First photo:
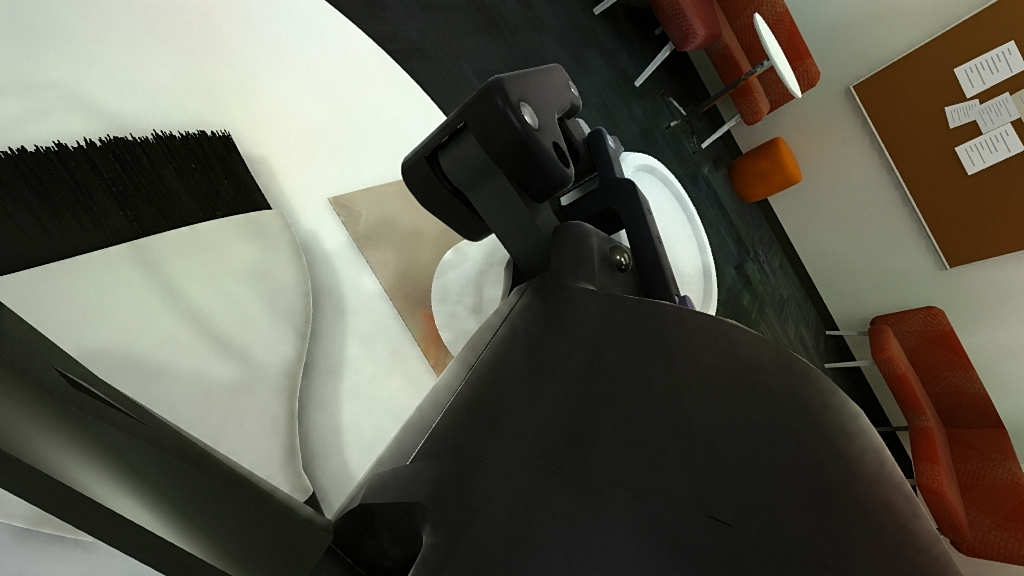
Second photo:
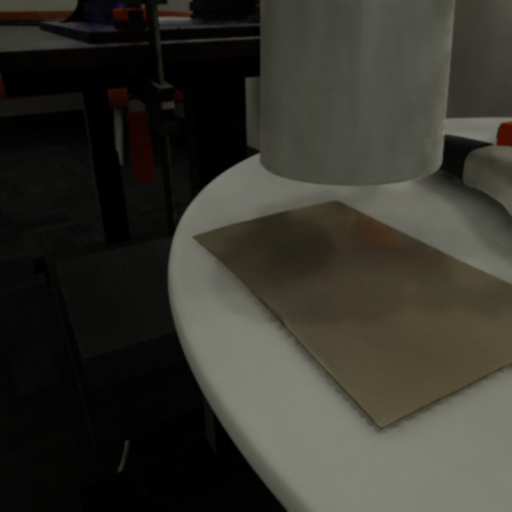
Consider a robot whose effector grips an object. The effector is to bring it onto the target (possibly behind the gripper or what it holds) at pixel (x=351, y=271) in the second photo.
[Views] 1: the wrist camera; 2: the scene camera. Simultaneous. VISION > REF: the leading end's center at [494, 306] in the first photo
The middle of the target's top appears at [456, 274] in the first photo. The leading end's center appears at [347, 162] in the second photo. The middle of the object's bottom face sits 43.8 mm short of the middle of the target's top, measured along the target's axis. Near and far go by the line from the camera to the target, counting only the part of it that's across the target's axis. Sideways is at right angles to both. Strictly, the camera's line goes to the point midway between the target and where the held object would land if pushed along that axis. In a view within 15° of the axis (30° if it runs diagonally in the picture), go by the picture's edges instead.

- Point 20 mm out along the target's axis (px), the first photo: [470, 265]
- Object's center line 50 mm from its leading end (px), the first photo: [548, 286]
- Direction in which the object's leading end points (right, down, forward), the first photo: [-0.63, 0.26, 0.73]
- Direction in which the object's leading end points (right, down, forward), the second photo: [0.03, 0.91, 0.41]
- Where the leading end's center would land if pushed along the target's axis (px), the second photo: [341, 238]
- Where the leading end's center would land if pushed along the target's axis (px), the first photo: [459, 322]
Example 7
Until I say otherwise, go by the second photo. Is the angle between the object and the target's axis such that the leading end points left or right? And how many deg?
Right, 2°
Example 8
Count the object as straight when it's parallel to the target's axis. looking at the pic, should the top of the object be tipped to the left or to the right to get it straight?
right
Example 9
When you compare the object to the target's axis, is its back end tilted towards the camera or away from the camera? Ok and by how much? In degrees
Away, 3°
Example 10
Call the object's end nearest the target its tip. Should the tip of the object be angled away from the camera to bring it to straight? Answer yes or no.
yes
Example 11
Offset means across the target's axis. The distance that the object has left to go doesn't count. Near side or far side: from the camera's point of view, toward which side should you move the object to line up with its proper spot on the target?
Near side
